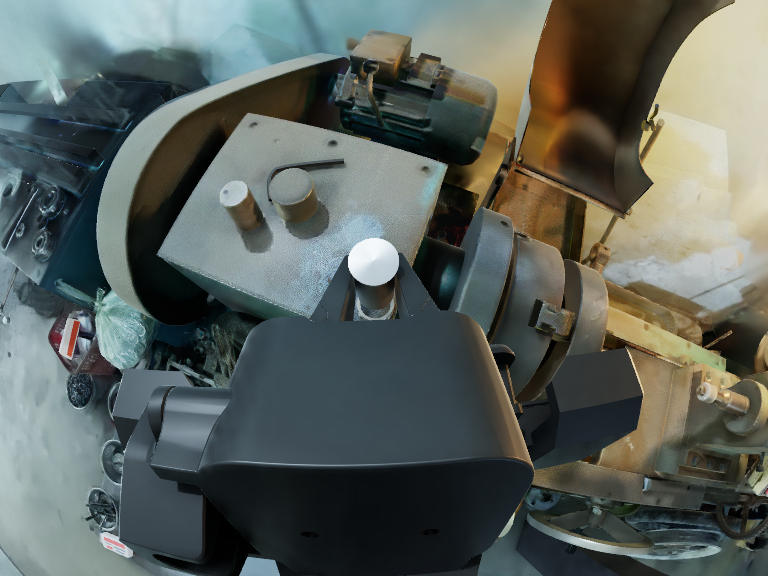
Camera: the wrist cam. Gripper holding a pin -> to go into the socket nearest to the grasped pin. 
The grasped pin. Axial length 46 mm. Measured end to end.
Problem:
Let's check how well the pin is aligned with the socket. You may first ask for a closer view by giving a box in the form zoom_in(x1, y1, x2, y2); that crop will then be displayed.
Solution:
zoom_in(320, 250, 440, 370)
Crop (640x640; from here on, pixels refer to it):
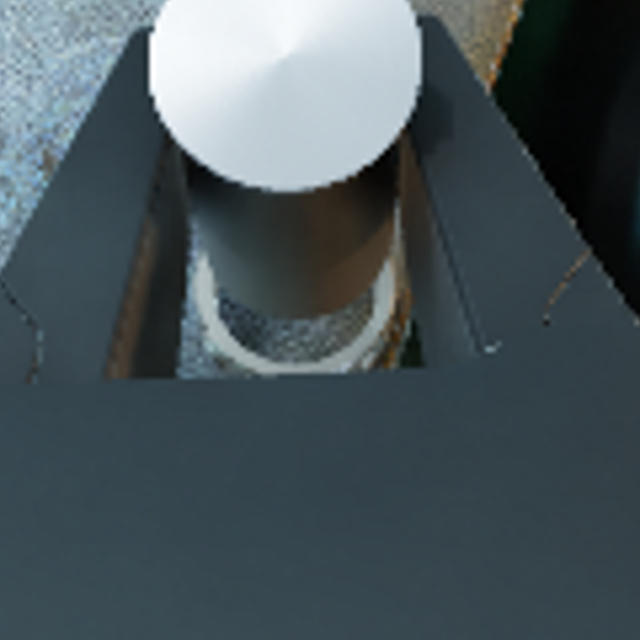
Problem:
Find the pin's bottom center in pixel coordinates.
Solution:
(297, 226)
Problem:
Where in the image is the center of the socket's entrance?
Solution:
(294, 283)
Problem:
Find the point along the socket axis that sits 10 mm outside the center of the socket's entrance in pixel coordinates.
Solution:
(294, 260)
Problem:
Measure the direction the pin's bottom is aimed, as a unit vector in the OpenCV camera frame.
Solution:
[0.00, 0.30, 0.95]
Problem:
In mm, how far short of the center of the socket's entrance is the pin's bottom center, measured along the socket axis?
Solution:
39.6 mm
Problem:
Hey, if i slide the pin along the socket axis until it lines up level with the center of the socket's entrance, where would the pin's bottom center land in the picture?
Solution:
(296, 323)
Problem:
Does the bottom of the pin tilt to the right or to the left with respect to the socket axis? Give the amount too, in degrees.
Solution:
1° right
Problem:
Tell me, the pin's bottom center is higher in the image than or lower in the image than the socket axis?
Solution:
lower
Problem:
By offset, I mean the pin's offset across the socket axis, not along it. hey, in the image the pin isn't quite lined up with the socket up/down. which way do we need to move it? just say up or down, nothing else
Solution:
up
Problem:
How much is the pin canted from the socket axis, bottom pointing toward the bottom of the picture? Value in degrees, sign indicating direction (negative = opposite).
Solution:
0
